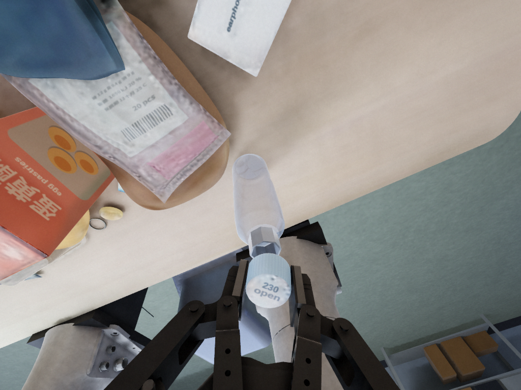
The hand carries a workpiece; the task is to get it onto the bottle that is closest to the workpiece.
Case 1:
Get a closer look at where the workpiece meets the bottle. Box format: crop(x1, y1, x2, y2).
crop(220, 210, 320, 310)
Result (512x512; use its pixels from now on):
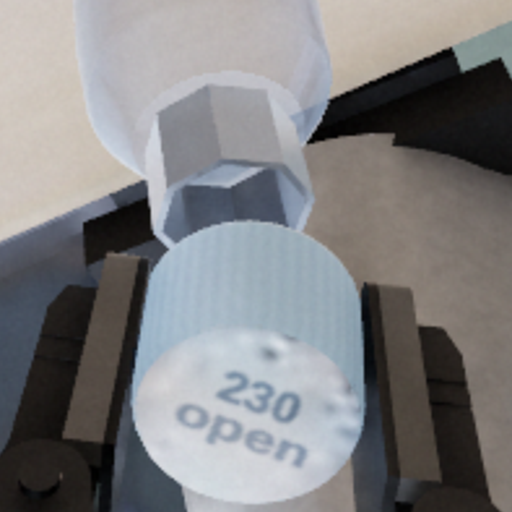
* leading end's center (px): (251, 309)
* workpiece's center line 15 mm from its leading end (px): (248, 380)
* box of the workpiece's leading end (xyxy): [143, 217, 361, 394]
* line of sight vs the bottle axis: 48.9°
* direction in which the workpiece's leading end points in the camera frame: [0.07, -0.36, 0.93]
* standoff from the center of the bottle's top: 22 mm
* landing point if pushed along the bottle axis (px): (231, 202)
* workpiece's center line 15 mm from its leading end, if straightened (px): (268, 395)
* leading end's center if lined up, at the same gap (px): (254, 322)
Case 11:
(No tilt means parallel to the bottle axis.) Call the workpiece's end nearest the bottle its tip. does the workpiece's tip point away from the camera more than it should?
yes
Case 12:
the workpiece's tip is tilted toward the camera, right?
no
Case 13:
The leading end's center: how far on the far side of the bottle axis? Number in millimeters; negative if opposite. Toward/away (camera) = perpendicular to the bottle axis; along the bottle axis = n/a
-3
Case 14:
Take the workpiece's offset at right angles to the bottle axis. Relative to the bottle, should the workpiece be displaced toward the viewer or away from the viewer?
Away from the viewer
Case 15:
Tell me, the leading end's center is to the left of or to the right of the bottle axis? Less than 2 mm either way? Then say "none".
none
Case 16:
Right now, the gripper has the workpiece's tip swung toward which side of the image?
Right
